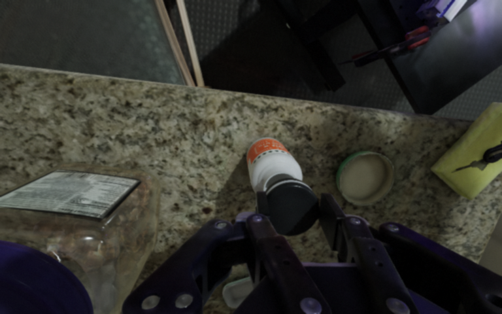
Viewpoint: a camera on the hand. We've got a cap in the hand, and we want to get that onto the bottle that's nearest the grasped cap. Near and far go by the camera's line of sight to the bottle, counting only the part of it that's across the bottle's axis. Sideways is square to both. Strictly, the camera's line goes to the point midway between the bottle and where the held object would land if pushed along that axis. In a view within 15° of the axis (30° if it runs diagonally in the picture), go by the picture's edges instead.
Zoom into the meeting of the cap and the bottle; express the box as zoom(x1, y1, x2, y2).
zoom(240, 130, 350, 240)
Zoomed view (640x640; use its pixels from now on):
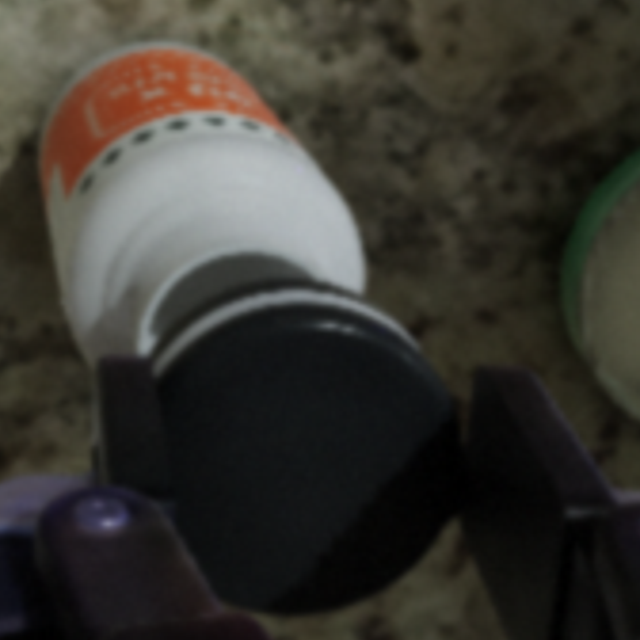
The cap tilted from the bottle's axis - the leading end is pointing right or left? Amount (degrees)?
right, 1°
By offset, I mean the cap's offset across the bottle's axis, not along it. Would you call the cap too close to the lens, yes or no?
Yes
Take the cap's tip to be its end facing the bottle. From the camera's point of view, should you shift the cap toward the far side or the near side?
The far side
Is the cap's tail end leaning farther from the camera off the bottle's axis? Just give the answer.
no
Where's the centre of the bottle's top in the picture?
(243, 343)
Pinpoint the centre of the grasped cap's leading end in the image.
(279, 424)
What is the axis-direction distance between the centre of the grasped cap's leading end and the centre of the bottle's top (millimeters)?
28.8 mm
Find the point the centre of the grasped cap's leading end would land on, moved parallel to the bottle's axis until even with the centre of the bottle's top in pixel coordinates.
(237, 333)
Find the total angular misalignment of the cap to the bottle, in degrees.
4°
